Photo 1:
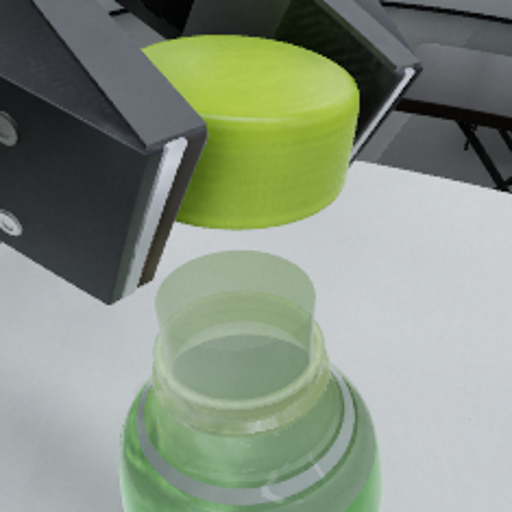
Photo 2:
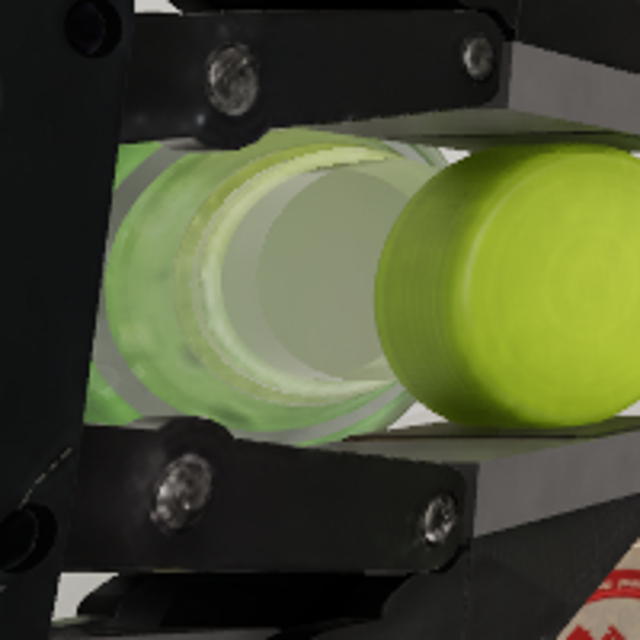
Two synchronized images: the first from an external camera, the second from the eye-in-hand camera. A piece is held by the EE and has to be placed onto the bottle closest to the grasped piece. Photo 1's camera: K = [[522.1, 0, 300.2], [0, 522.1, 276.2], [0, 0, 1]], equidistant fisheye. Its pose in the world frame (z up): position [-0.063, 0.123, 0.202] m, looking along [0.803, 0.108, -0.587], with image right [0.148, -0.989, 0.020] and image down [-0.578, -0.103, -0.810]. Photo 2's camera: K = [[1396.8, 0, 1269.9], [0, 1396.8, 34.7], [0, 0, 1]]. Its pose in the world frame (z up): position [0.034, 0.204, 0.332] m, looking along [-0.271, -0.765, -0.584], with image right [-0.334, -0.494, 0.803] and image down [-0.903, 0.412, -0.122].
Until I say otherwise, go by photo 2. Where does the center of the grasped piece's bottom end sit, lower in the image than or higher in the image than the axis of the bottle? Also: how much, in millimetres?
2.4 mm lower
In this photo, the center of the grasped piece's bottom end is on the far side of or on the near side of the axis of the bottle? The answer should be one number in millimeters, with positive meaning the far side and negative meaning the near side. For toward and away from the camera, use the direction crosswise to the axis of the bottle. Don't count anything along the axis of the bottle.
+3.1
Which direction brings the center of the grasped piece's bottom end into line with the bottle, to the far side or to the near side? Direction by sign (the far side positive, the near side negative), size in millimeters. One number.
-3.1
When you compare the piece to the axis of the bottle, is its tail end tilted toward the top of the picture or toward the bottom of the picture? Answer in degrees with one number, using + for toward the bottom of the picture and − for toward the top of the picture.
+1
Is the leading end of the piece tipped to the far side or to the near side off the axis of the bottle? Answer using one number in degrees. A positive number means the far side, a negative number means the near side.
-9
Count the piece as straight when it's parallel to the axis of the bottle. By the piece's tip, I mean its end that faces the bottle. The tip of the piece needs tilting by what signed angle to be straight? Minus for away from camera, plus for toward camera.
-9°
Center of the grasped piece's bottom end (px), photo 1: (229, 158)
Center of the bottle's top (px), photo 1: (234, 294)
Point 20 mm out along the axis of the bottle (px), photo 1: (227, 178)
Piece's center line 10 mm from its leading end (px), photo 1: (234, 85)
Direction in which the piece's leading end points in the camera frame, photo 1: [-0.13, 0.73, 0.67]
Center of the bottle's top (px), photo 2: (386, 268)
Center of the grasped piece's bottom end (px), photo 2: (516, 284)
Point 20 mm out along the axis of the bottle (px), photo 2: (466, 263)
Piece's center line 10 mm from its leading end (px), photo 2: (578, 283)
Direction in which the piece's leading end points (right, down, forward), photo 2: [-0.89, 0.09, 0.45]
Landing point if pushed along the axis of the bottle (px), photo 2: (414, 288)
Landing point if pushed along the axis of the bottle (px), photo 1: (238, 309)
